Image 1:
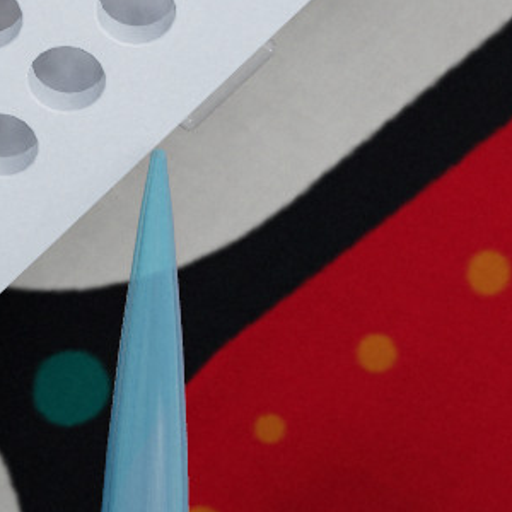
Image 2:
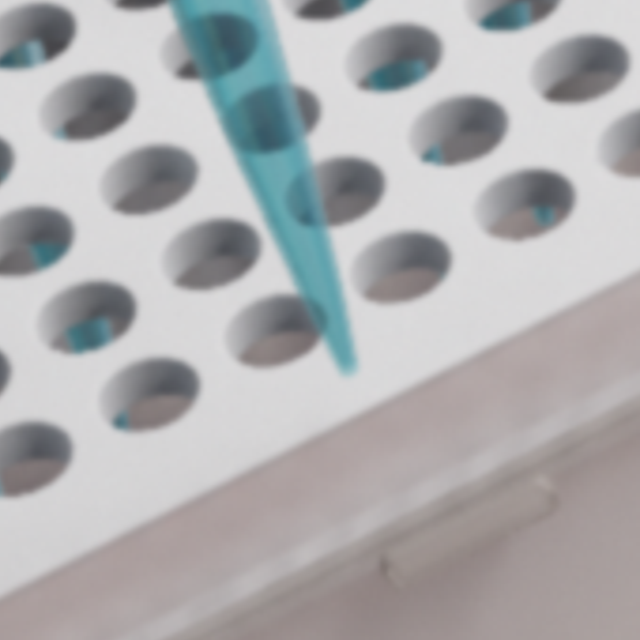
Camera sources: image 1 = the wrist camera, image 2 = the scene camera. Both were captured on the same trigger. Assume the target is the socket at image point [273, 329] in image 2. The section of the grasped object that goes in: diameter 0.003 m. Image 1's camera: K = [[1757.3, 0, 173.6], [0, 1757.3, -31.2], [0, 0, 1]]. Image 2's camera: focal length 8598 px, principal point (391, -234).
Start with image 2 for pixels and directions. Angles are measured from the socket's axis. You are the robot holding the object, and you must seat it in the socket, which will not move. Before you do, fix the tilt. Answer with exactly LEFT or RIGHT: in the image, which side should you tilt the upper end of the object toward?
RIGHT

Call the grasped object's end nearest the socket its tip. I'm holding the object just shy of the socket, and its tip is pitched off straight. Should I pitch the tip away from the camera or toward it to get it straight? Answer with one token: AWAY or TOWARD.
TOWARD

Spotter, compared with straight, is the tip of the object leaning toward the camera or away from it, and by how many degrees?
Away from the camera, 5°

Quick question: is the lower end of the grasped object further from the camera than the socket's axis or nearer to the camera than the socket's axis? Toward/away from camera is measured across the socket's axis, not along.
Nearer

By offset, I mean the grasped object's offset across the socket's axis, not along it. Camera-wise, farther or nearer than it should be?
Nearer

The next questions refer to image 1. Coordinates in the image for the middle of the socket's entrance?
(66, 80)

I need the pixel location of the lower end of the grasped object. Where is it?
(158, 154)

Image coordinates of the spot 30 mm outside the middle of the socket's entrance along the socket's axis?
(41, 268)

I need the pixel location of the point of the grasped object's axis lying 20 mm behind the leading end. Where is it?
(152, 298)

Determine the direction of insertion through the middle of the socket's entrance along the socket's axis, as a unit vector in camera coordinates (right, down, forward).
[0.02, -0.47, 0.88]

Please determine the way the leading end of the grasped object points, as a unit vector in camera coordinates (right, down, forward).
[0.02, -0.55, 0.83]

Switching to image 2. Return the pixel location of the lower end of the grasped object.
(349, 369)

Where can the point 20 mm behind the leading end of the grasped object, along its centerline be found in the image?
(283, 183)

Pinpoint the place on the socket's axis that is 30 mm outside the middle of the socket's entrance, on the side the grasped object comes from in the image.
(188, 22)

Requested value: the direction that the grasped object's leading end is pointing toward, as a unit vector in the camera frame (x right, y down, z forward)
[0.23, 0.70, 0.68]

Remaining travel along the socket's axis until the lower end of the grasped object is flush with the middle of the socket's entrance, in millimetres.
3 mm

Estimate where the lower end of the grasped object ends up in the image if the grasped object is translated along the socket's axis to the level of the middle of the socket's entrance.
(358, 404)

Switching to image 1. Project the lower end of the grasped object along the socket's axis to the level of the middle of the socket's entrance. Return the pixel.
(159, 135)
